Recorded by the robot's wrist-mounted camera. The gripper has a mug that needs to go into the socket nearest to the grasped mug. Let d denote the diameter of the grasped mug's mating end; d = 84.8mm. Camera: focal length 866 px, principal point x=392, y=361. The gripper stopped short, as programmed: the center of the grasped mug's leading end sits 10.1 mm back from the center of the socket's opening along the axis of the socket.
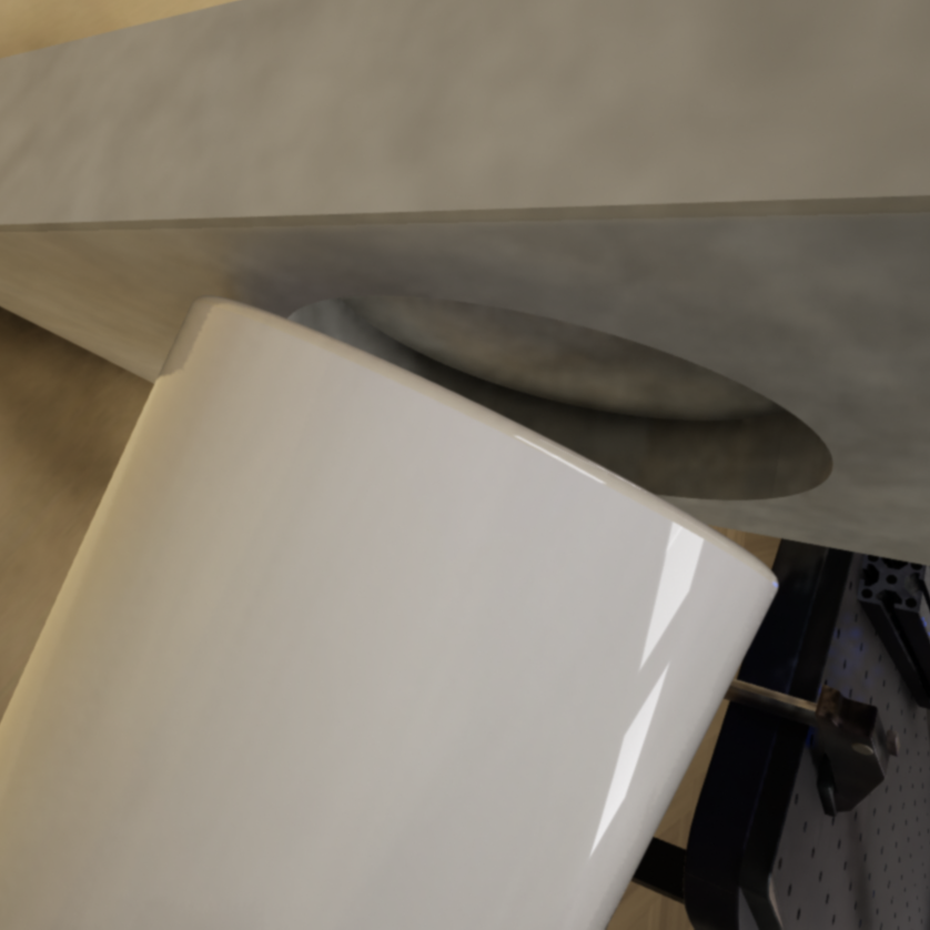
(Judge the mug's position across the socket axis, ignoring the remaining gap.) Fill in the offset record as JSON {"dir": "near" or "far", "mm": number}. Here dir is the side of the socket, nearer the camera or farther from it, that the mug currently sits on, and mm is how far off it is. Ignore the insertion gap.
{"dir": "near", "mm": 17.9}
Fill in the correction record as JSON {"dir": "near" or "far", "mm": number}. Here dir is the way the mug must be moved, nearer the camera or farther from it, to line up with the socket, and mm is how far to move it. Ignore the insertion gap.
{"dir": "far", "mm": 17.9}
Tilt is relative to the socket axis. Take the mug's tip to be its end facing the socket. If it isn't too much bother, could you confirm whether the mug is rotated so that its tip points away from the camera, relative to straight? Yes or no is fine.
No
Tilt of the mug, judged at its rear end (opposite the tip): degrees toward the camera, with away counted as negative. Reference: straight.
-8°
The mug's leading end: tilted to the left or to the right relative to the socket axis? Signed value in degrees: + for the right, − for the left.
10
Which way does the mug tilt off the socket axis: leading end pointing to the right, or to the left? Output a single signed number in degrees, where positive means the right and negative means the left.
10
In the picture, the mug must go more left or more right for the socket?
More right
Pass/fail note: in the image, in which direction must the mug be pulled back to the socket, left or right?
Right
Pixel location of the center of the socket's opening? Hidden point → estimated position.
x=537, y=415
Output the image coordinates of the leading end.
x=474, y=436
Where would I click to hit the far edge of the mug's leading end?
x=482, y=458
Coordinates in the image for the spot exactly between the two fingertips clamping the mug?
x=170, y=860
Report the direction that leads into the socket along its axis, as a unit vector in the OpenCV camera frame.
[0.29, -0.92, 0.27]
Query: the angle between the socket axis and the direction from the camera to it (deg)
75°
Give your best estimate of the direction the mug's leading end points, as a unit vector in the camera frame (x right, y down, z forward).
[0.45, -0.89, 0.11]
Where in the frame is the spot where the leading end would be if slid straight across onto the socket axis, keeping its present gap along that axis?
x=522, y=475
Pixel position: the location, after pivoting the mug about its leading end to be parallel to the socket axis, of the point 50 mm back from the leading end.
x=368, y=818
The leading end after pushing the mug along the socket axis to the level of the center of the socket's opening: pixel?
x=493, y=369
